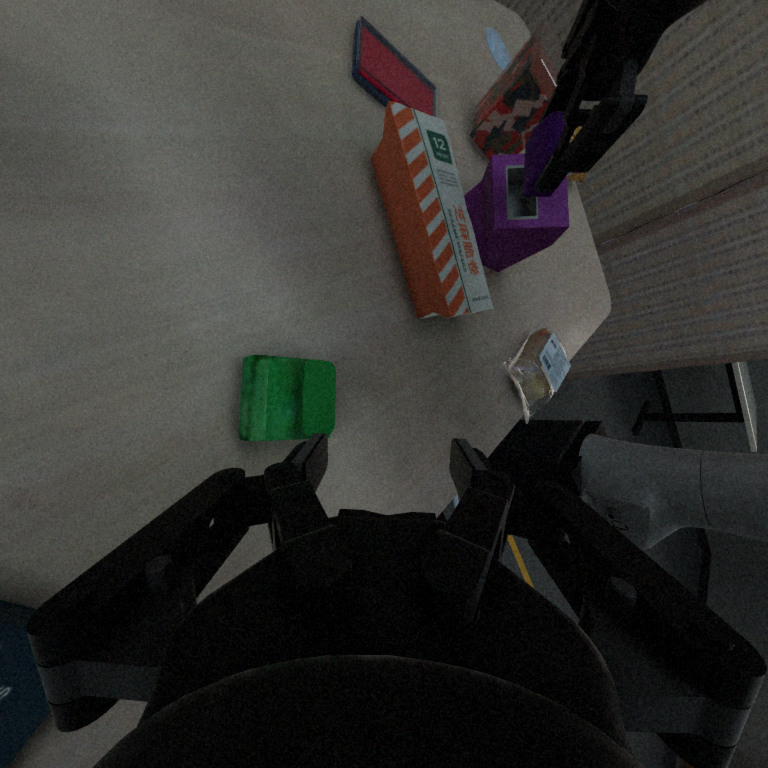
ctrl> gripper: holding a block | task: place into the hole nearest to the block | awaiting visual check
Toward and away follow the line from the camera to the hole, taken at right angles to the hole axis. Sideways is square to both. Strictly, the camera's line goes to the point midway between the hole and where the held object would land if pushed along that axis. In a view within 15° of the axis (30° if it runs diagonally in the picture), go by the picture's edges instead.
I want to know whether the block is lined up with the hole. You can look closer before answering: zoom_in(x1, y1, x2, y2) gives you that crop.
zoom_in(480, 110, 620, 250)
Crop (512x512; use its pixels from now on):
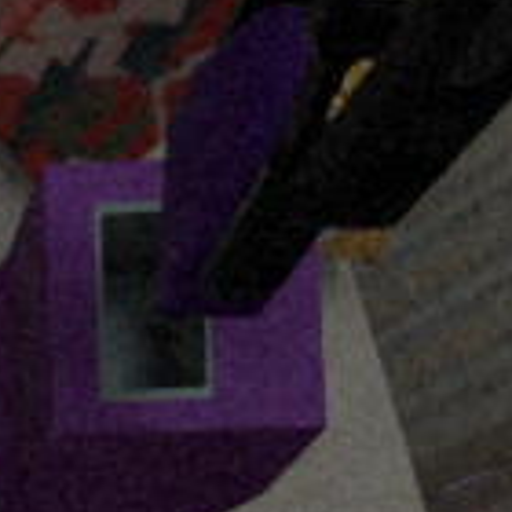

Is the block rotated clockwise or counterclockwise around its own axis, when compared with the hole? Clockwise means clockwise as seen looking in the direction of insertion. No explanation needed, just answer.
clockwise

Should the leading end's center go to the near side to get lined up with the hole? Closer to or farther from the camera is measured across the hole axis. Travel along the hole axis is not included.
no

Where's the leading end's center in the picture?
(211, 225)

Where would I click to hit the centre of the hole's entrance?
(153, 299)

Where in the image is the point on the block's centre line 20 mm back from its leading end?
(246, 162)

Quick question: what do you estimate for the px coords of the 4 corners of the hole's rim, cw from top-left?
(100, 213), (200, 208), (208, 387), (106, 390)

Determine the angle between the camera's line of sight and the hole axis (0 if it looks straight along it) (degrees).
44.4

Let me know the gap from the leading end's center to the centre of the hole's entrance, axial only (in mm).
34

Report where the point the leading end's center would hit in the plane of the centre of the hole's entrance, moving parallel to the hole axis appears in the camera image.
(159, 312)

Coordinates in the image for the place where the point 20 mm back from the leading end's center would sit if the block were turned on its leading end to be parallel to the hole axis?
(248, 163)
